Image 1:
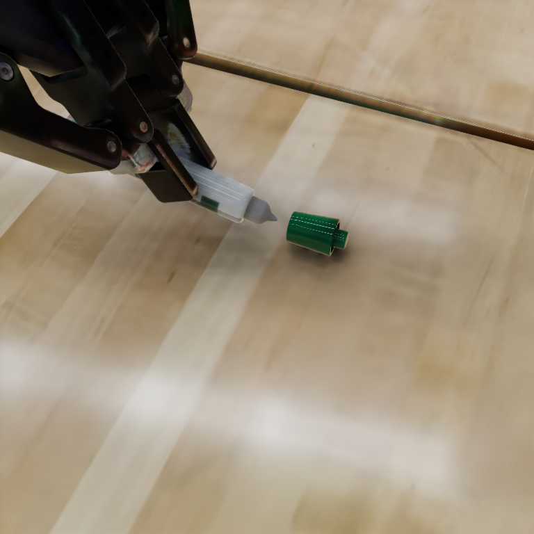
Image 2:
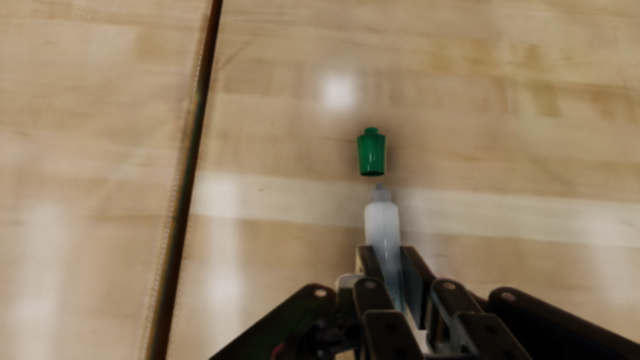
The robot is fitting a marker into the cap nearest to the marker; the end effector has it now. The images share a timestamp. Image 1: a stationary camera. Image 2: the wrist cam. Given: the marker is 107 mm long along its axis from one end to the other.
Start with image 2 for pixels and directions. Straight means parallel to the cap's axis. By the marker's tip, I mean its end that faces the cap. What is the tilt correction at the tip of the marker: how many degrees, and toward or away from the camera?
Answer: 14° toward the camera

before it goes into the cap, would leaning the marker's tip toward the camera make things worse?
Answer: no

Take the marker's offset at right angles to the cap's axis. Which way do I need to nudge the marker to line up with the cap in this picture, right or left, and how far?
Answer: Left, 3.7 mm

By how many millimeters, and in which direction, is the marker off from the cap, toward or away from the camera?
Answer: 4.9 mm toward the camera

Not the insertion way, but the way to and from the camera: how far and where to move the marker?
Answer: 4.9 mm farther from the camera

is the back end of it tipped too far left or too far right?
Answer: right

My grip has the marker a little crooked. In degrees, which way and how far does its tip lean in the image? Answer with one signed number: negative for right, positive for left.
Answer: 2°
